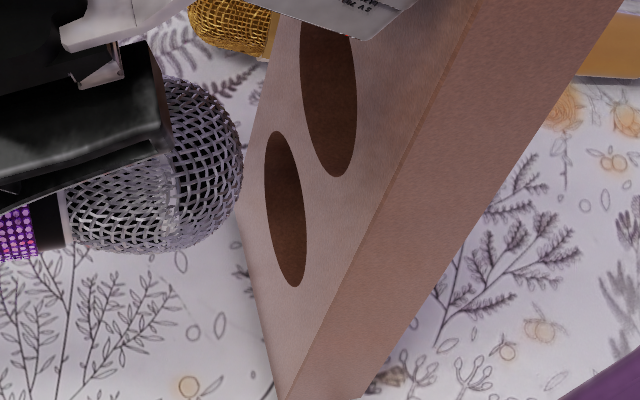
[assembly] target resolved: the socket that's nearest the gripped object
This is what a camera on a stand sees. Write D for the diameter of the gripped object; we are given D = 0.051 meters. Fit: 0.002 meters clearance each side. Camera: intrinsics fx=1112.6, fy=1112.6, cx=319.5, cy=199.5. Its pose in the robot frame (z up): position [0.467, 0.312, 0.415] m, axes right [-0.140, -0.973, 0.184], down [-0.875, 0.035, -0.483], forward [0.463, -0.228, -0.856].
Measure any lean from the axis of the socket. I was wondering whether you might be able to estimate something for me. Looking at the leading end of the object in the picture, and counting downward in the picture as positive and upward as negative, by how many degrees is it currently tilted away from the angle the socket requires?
-2°

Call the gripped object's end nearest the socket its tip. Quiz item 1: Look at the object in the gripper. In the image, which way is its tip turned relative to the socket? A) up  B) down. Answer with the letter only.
A

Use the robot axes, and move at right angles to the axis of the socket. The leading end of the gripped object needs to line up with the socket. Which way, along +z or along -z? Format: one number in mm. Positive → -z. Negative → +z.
-13.7

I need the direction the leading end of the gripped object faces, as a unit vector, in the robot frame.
[0.09, -0.99, 0.08]

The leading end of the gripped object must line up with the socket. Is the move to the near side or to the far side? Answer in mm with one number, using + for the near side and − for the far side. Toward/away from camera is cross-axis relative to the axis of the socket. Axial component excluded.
5.4

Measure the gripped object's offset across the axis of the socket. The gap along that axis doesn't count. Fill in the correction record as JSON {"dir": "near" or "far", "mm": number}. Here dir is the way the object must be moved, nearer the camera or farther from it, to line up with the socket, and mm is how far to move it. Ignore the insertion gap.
{"dir": "near", "mm": 5.4}

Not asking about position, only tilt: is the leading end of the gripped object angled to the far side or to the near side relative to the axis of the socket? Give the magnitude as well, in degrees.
4 degrees to the near side

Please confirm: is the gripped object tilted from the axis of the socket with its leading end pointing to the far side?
No

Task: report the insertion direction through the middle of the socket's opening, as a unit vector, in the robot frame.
[0.10, -1.00, 0.00]

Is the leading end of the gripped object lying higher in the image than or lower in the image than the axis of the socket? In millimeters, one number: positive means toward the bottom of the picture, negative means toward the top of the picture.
17.3

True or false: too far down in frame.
True

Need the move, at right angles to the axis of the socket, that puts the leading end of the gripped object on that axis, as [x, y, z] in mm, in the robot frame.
[11.8, 1.2, 13.7]

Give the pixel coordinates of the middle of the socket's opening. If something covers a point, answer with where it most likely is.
x=326, y=83

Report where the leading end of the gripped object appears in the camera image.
x=241, y=152

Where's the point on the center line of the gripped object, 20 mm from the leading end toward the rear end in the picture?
x=173, y=161

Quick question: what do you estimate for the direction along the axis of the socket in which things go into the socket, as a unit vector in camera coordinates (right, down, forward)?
[0.95, -0.12, 0.27]

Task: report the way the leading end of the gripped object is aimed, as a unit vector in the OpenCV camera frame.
[0.97, -0.15, 0.20]

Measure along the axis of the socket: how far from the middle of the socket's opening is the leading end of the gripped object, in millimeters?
25.8 mm

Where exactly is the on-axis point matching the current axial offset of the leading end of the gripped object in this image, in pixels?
x=239, y=91

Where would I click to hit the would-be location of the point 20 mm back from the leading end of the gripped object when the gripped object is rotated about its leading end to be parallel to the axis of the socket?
x=173, y=159

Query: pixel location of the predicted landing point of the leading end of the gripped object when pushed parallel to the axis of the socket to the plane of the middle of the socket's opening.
x=326, y=142
